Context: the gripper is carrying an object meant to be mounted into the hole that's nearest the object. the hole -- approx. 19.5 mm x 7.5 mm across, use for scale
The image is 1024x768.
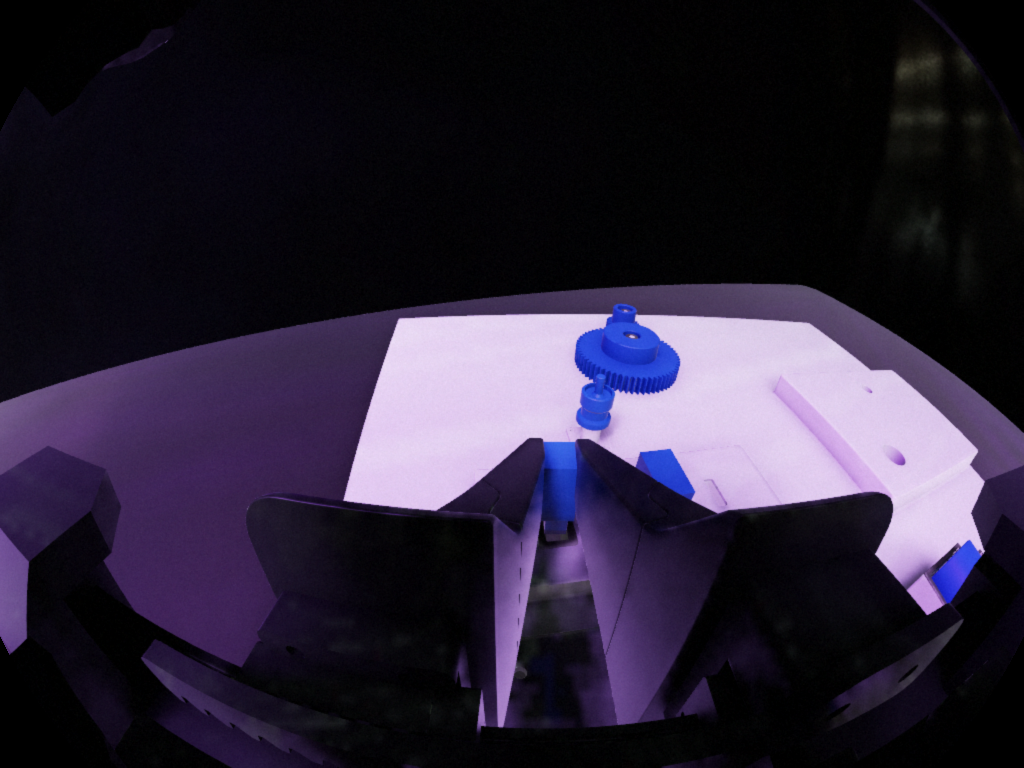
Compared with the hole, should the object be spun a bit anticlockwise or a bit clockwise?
anticlockwise
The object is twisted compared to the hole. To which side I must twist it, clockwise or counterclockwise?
Counterclockwise
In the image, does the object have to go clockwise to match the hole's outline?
No.
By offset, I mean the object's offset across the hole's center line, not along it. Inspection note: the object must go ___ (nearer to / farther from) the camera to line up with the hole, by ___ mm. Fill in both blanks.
Farther from, 2.0 mm
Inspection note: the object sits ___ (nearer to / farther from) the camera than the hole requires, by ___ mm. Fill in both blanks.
Nearer to, 2.0 mm
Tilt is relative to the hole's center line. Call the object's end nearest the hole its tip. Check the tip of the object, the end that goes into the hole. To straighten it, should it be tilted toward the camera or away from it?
Toward the camera
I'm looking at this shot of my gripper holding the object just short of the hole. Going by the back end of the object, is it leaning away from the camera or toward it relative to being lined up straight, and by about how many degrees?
Toward the camera, 5°
